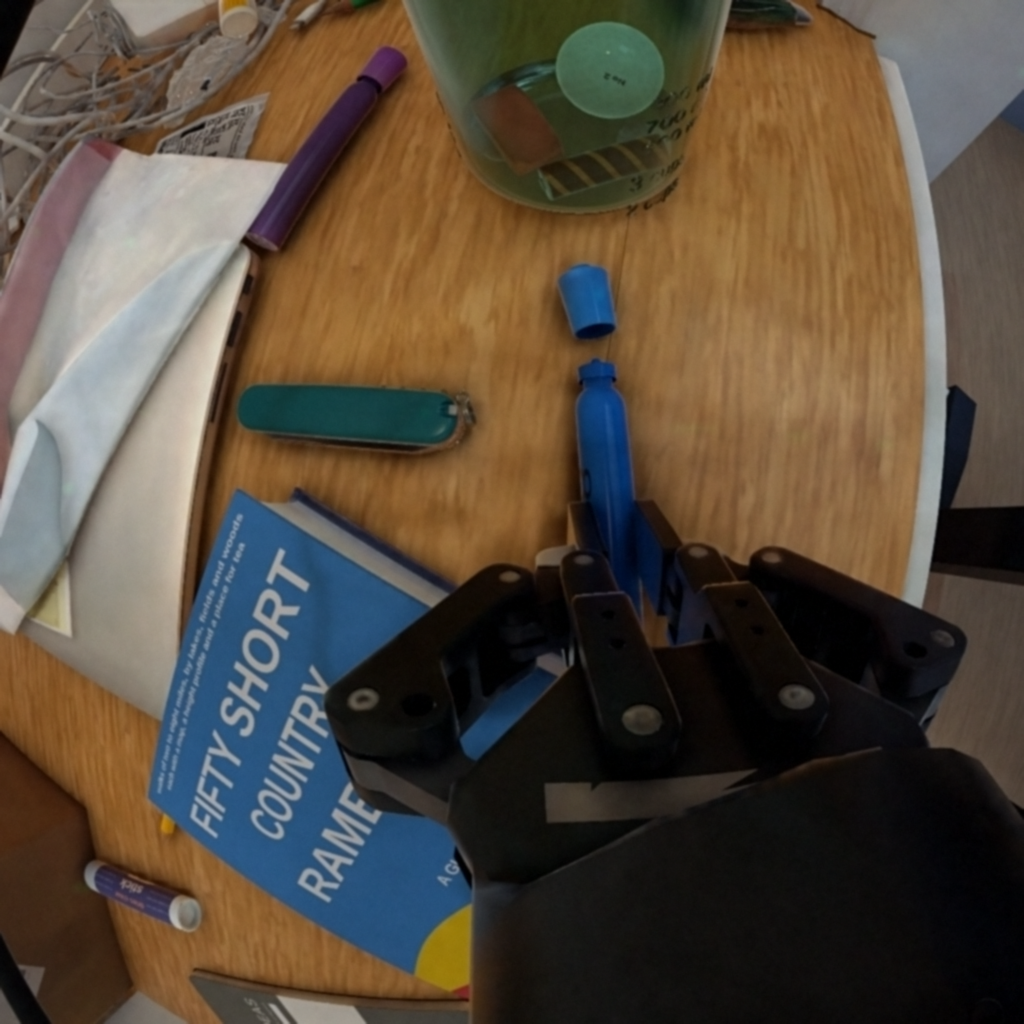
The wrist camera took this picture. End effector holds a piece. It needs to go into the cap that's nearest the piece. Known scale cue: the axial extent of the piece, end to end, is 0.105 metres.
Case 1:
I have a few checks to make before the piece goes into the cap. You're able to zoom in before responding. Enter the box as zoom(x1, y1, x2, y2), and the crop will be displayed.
zoom(490, 300, 680, 490)
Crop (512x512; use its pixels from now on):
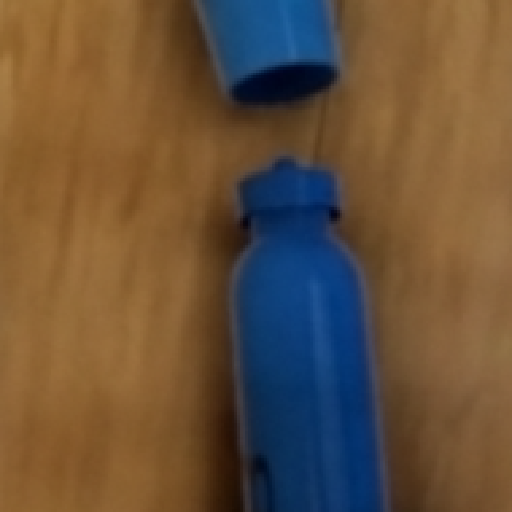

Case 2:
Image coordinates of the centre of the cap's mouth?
(284, 84)

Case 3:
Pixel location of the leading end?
(283, 156)

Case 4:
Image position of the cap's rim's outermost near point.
(279, 66)

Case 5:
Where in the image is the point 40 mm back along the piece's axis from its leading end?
(313, 470)

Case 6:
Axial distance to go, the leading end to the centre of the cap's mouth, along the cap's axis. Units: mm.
9.5 mm

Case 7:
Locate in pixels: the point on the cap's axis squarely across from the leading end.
(299, 153)

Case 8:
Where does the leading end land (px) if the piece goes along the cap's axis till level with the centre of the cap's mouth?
(267, 87)

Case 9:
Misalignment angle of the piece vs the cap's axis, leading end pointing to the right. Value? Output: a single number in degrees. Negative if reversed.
+6

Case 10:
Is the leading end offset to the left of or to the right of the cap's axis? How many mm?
left, 2.1 mm
